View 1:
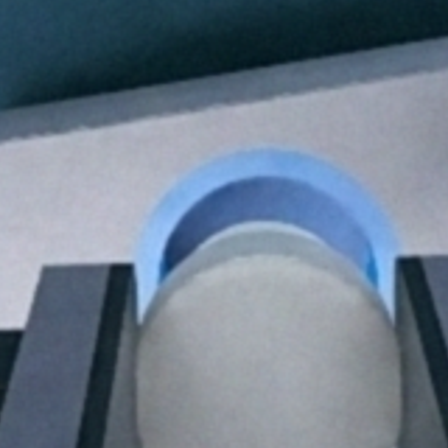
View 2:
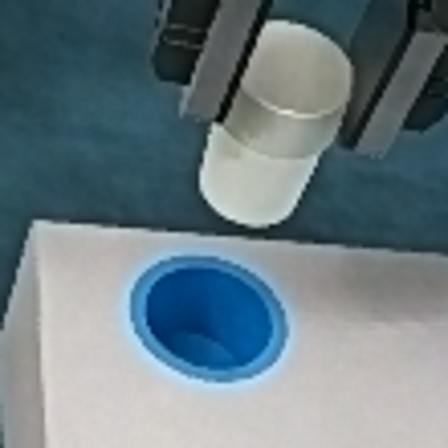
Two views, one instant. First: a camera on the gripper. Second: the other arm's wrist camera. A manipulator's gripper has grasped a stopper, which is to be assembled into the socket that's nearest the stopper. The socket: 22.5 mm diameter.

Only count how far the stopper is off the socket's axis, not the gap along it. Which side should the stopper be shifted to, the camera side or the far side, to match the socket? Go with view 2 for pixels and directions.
The camera side, 3.1 mm.
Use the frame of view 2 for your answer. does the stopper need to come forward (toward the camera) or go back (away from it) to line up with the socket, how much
forward, 3.1 mm
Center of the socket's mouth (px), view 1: x=267, y=285
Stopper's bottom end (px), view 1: x=264, y=312
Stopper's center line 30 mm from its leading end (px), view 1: x=268, y=393
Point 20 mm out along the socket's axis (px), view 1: x=269, y=326
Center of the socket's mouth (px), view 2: x=208, y=317
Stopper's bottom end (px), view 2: x=247, y=190
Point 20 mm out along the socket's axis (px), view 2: x=235, y=243
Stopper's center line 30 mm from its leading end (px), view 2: x=292, y=66
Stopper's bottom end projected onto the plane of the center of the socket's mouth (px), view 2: x=206, y=302
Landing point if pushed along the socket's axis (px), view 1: x=262, y=254
